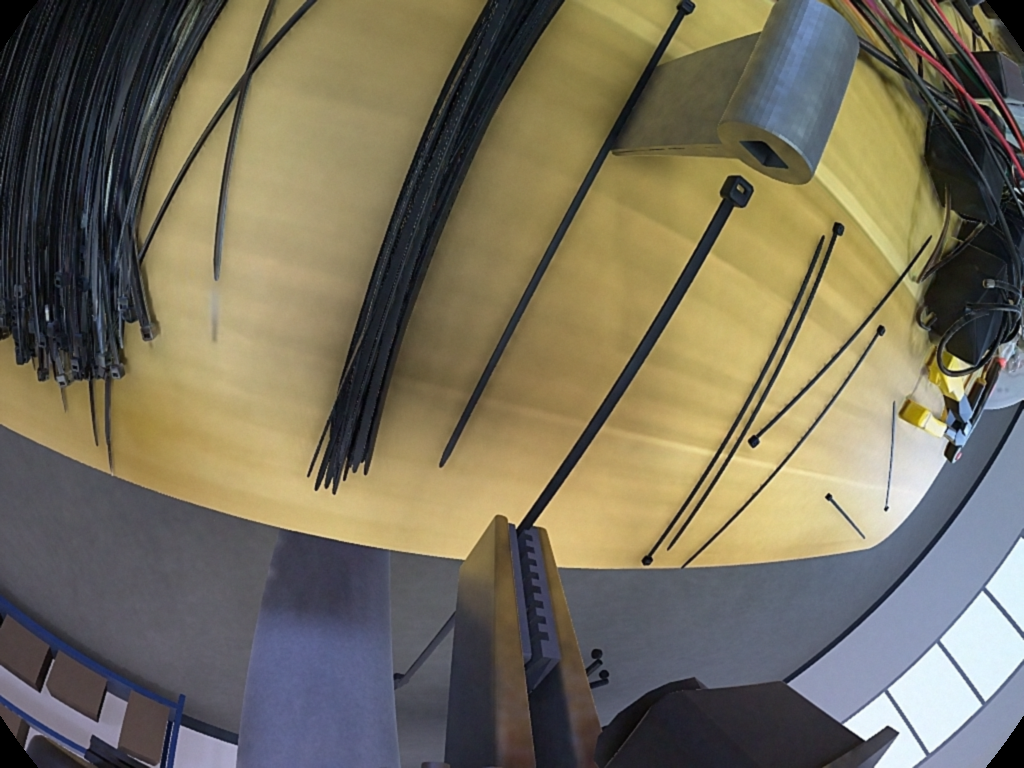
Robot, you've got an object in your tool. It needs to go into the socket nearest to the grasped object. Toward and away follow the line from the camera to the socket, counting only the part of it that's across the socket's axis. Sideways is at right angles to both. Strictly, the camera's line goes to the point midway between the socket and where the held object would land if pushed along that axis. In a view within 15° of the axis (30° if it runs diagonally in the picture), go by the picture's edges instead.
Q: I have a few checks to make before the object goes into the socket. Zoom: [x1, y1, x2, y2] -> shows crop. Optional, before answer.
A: [680, 110, 850, 280]
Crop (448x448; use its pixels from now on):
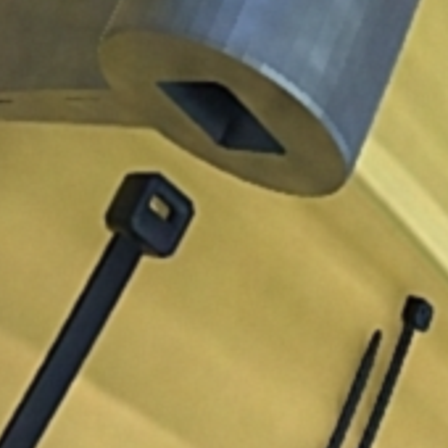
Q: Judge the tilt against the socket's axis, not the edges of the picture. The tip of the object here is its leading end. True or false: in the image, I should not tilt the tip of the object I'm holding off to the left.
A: False
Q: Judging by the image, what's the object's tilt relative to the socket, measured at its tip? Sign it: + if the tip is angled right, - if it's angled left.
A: 2°
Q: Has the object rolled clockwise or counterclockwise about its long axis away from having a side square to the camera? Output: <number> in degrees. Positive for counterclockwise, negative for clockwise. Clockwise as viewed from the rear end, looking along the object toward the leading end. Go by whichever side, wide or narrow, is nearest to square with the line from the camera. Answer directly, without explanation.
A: -31
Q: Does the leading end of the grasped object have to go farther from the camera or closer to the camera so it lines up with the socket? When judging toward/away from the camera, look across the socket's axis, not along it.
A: closer
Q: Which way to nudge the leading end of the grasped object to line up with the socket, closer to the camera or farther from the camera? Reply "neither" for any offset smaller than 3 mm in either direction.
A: closer
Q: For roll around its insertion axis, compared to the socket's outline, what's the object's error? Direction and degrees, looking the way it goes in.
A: Counterclockwise 7°
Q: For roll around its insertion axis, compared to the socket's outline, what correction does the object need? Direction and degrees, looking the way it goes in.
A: Clockwise 7°
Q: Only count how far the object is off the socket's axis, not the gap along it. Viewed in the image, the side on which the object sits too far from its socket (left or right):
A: Left
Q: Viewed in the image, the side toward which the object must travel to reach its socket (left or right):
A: Right
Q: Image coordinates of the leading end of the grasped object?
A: (164, 186)
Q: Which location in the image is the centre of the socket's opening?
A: (221, 117)
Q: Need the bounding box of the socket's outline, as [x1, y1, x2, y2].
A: [151, 80, 290, 155]
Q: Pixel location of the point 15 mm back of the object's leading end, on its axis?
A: (77, 347)
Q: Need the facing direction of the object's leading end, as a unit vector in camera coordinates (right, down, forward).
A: [0.46, -0.82, -0.34]
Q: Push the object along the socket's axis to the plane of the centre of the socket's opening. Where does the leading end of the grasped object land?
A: (194, 123)
